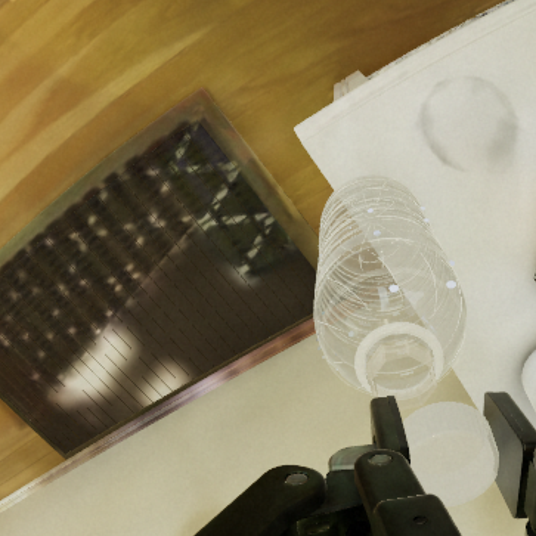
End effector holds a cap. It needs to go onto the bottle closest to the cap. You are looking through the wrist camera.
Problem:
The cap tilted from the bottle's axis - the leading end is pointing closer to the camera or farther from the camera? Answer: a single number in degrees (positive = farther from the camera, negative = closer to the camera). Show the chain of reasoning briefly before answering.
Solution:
Leading end at (442, 441)
10 mm back along its center line: (448, 464)
If it were straight, that would be at (447, 464)
The difference has a component of 0.1 px closer to the camera
At about 2.63 px/mm, that's 0.1 / 2.63 = 0.0 mm
Its rear end leans asin(0.0 / 10) = 0° that way
Answer: 0
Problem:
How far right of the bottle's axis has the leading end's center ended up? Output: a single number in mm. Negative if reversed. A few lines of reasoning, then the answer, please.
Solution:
Leading end at (442, 441), bottle at (403, 382)
Gap along the axis ≈ 32.5 mm
Pushed straight on, it lands at (427, 381)
Its miss has a component of 24.3 px right
Scale that way ≈ 2.96 px/mm
Offset = 24.3 / 2.96 = 8.2 mm
Answer: 8.2
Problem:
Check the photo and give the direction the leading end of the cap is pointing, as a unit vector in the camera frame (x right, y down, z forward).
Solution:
[-0.03, -0.53, 0.85]
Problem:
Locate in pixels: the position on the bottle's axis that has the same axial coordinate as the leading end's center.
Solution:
(414, 443)
